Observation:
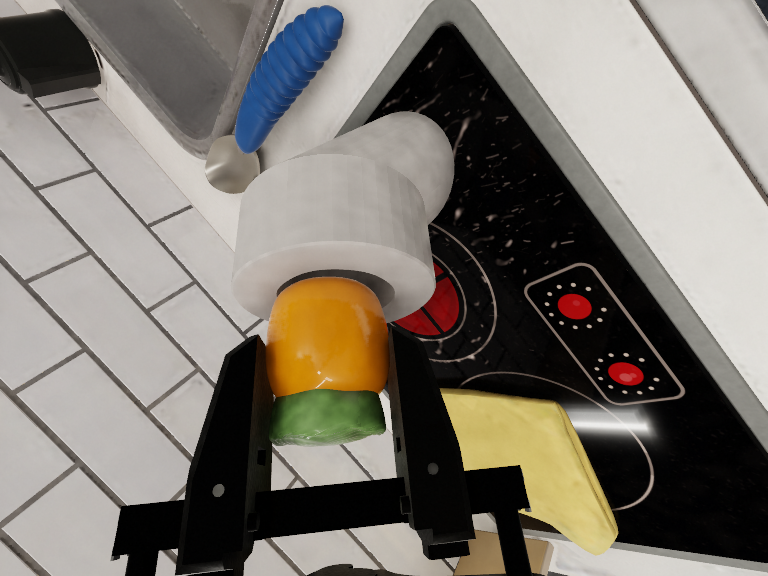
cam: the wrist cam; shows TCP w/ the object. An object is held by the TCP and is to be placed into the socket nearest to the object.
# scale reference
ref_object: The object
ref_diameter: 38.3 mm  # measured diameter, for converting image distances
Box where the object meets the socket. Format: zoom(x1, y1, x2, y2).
zoom(150, 140, 500, 490)
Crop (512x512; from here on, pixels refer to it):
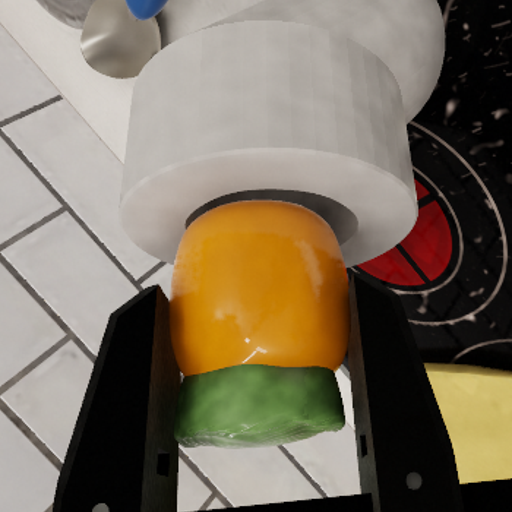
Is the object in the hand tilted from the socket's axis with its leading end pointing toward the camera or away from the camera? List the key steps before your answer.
If it were straight, the object would be seen about 64° from end-on
It's seen about 66° from end-on
Its tail end leans 66 - 64 = 2° away from the camera, so its leading end points toward the camera
So: toward
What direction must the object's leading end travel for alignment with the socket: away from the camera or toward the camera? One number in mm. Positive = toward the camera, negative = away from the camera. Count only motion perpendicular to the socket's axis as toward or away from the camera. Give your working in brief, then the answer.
Leading end at [261, 223], socket at [273, 229]
Gap along the axis ≈ 0.4 mm
Pushed straight in, it lands at [261, 222]
Its miss has a component of 7.5 px toward the camera
Scale that way ≈ 1.82 px/mm
Offset = 7.5 / 1.82 = 4.1 mm
So: -4.1
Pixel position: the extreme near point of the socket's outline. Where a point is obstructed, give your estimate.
[273, 188]
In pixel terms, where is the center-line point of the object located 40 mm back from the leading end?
[262, 404]
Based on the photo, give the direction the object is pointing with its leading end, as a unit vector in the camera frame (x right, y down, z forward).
[-0.06, -0.91, 0.41]
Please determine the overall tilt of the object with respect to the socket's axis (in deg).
2 deg
